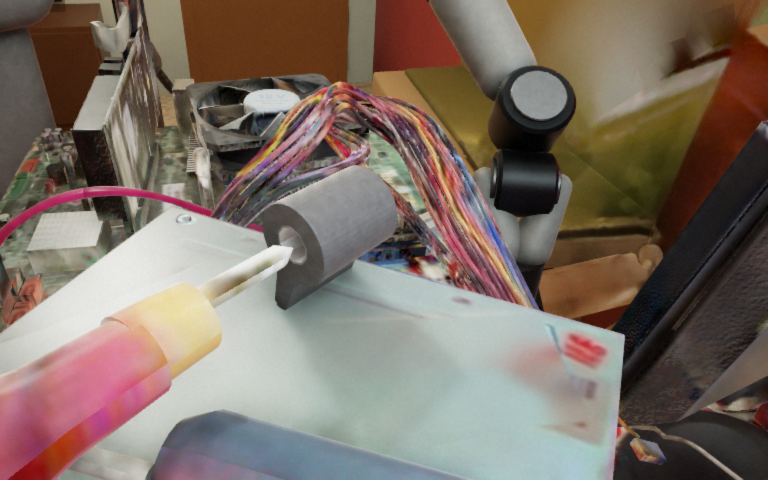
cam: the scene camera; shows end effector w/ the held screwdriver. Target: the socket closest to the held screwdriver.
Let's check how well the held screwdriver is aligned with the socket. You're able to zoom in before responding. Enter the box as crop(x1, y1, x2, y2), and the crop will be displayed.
crop(190, 150, 380, 340)
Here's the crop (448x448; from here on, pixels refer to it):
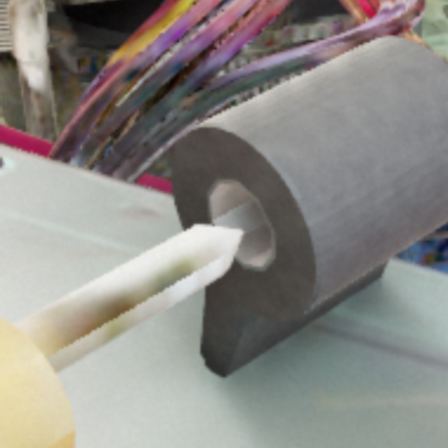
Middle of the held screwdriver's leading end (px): (244, 230)
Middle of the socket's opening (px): (240, 225)
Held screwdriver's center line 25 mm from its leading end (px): (49, 342)
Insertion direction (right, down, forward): [0.65, -0.41, 0.64]
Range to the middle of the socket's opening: 14.4 cm
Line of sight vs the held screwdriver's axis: 51°
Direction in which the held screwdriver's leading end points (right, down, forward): [0.57, -0.38, 0.73]
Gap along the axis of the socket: 2 mm
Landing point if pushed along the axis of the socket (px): (258, 222)
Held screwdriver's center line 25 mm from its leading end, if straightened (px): (33, 348)
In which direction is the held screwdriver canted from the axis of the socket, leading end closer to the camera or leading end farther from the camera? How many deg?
Farther, 7°
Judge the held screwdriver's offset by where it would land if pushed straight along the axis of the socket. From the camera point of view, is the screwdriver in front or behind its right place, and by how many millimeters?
In front, 3 mm
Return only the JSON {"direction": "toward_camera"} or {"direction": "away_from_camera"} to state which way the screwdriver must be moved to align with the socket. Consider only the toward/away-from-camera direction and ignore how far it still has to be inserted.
{"direction": "away_from_camera"}
